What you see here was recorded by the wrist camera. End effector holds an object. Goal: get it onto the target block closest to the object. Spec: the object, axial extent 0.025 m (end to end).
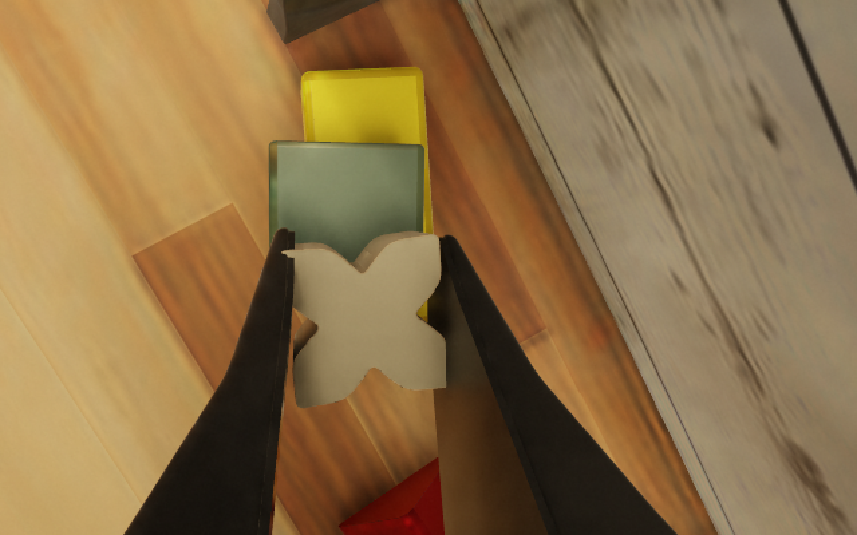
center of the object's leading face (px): [356, 302]
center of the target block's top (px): [348, 220]
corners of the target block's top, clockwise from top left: [268, 139], [426, 143], [423, 296], [269, 297]
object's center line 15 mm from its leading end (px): [362, 312]
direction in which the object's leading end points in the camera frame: [-0.17, -0.07, 0.98]
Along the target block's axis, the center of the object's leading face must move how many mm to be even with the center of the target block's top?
Can't tell exactly when looking along the axis: probably 1 to 17 mm. A look from the side would help.
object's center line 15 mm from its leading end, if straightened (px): [363, 317]
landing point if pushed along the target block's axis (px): [354, 299]
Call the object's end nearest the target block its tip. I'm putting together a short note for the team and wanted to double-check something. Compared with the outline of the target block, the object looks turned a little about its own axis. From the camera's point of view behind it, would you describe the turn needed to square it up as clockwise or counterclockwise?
Clockwise
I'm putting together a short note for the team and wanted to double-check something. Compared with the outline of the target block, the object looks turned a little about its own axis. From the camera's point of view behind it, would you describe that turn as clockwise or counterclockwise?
Counterclockwise
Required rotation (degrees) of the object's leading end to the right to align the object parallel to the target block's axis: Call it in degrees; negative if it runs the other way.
0
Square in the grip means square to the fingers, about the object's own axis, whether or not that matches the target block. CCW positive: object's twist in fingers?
+9°
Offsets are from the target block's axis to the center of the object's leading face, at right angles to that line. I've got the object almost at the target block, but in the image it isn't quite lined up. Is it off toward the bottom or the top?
bottom
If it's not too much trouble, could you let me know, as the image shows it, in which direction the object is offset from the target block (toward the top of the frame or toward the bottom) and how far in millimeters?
Toward the bottom of the frame, 15.3 mm
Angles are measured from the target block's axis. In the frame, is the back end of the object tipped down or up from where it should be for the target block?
up
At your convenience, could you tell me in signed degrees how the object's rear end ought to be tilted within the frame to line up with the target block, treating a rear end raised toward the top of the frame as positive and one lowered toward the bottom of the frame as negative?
-3°
